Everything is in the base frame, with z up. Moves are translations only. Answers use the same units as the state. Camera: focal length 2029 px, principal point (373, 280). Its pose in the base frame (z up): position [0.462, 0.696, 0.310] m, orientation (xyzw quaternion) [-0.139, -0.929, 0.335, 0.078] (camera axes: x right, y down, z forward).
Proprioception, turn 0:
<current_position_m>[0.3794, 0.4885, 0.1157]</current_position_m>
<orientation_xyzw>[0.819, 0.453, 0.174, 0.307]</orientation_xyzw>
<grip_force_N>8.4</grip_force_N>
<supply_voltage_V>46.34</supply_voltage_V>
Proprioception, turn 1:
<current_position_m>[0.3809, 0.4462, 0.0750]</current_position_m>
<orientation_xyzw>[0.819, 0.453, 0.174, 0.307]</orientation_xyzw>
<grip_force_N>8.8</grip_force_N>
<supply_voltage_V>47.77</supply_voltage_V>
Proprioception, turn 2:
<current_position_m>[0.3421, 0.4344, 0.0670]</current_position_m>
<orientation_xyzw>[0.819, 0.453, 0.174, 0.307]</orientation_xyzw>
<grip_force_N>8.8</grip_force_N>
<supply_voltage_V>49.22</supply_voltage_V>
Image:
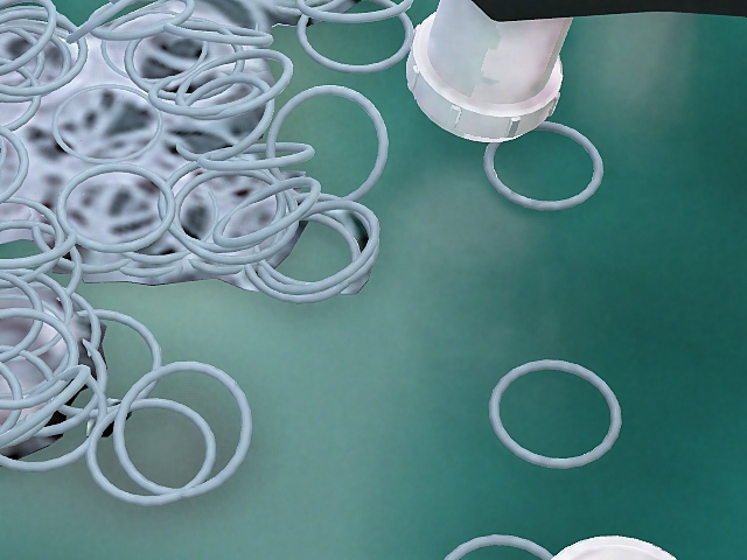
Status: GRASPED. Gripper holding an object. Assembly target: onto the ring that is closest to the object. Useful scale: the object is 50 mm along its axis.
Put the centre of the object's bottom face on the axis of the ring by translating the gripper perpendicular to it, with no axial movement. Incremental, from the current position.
[-0.0132, 0.0080, 0.0000]
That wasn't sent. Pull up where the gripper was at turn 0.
[0.3794, 0.4885, 0.1157]
